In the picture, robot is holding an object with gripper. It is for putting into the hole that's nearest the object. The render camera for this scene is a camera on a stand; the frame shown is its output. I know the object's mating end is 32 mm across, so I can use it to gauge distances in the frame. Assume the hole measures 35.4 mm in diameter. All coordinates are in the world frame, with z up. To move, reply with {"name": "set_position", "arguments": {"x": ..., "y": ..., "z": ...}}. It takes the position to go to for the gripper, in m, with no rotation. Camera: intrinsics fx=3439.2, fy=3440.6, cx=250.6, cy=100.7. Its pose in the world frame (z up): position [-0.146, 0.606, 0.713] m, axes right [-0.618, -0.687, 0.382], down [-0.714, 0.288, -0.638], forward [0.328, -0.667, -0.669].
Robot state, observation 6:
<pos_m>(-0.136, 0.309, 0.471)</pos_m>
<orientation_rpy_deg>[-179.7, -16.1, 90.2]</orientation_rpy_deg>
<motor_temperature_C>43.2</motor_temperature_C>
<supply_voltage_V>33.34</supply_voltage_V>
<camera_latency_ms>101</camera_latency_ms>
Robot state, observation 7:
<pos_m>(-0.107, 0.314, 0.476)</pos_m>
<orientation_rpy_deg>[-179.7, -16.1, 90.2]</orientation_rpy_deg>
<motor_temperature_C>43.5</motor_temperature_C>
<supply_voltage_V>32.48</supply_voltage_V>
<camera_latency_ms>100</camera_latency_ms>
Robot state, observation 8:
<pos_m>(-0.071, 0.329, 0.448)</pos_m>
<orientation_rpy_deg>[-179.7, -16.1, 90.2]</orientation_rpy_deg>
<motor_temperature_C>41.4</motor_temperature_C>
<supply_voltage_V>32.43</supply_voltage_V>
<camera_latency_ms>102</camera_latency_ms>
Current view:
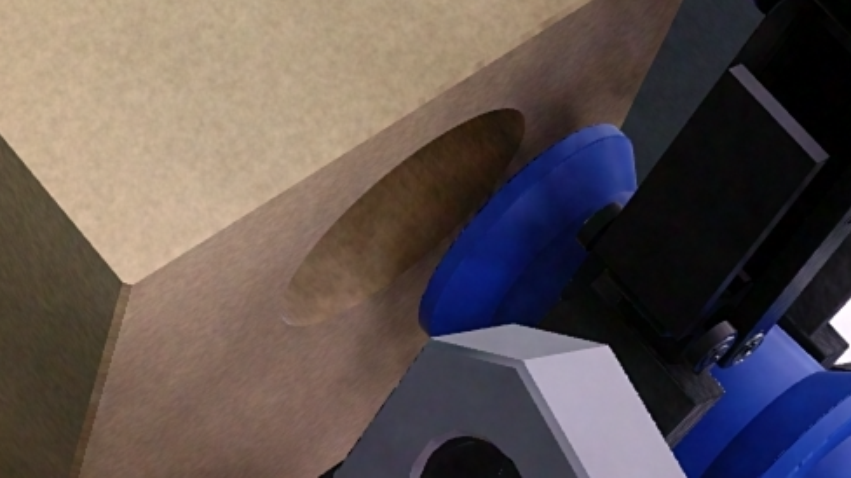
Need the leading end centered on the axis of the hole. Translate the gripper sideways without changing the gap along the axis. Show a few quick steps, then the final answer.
Now at (-0.071, 0.329, 0.448)
Move by (0.000, 0.013, 0.000)
x: -0.071 + 0.000 = -0.071
y: 0.329 + 0.013 = 0.342
z: 0.448 + 0.000 = 0.448
Answer: {"name": "set_position", "arguments": {"x": -0.071, "y": 0.342, "z": 0.448}}
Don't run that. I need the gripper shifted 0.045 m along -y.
{"name": "set_position", "arguments": {"x": -0.071, "y": 0.284, "z": 0.448}}
